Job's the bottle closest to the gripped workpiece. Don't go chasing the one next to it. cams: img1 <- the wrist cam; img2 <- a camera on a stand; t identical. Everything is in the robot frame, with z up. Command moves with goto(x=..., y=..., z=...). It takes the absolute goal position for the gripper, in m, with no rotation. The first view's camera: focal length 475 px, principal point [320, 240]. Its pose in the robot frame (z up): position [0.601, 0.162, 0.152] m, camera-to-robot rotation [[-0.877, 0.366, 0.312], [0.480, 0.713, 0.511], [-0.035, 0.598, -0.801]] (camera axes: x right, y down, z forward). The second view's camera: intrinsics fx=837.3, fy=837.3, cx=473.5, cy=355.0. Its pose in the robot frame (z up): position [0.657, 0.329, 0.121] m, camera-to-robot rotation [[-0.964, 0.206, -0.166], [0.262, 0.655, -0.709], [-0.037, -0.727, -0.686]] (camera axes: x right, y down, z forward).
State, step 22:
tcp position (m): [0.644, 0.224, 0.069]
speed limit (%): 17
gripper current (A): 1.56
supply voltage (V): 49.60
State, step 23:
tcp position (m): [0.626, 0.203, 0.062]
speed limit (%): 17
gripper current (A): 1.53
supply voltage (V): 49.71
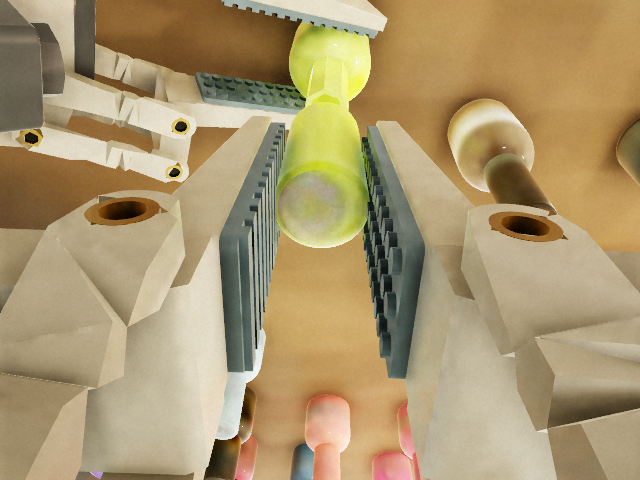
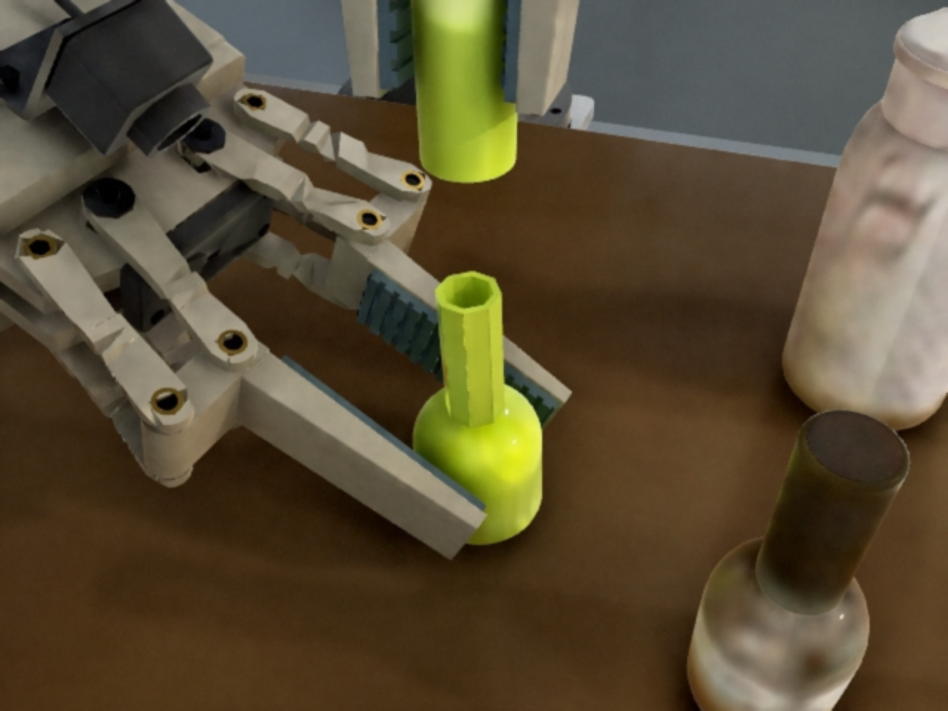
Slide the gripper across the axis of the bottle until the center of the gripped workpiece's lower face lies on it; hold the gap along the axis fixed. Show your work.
Now at [0.626, 0.203, 0.062]
Move by [0.002, 0.004, 0.000]
x: 0.626 + 0.002 = 0.628
y: 0.203 + 0.004 = 0.207
z: 0.062 + 0.000 = 0.062
Final answer: goto(x=0.628, y=0.207, z=0.062)
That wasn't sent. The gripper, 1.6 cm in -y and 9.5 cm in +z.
goto(x=0.626, y=0.187, z=0.157)
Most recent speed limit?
17%
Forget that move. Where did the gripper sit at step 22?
[0.644, 0.224, 0.069]
